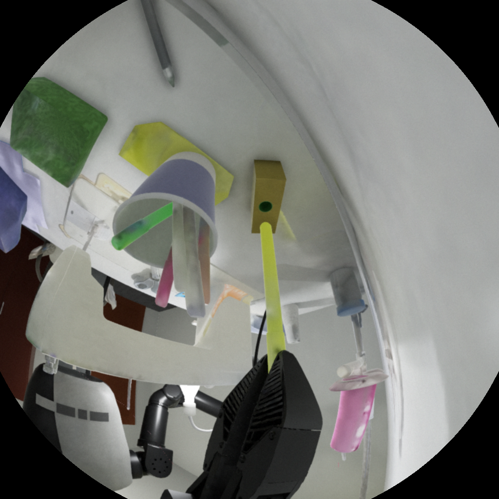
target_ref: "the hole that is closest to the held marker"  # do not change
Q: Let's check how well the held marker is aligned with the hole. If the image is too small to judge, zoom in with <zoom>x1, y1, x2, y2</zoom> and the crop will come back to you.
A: <zoom>200, 160, 300, 260</zoom>
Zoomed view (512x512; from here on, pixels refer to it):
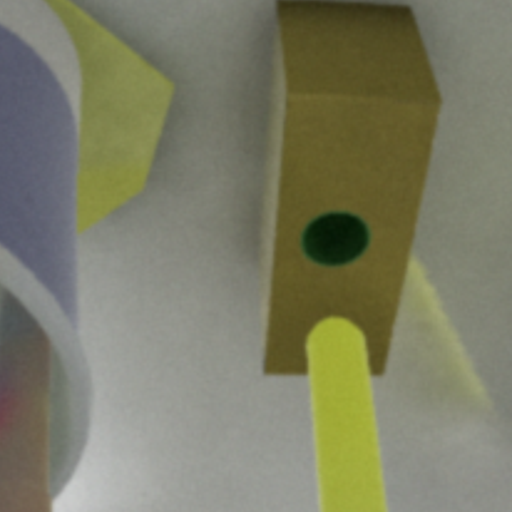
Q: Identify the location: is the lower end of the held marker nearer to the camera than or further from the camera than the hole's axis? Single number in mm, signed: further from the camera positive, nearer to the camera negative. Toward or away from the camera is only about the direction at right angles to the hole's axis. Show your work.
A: Leading end at (333, 331), hole at (335, 239)
Gap along the axis ≈ 21.2 mm
Pushed straight in, it lands at (325, 256)
Its miss has a component of 15.6 px further from the camera
Scale that way ≈ 3.68 px/mm
Offset = 15.6 / 3.68 = 4.2 mm
Final answer: 4.2
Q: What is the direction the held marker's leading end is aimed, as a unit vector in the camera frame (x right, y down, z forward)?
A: [-0.02, -0.80, 0.60]
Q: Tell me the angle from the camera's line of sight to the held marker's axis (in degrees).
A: 46 deg
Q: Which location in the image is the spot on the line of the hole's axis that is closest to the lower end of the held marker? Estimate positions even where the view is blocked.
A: (345, 313)
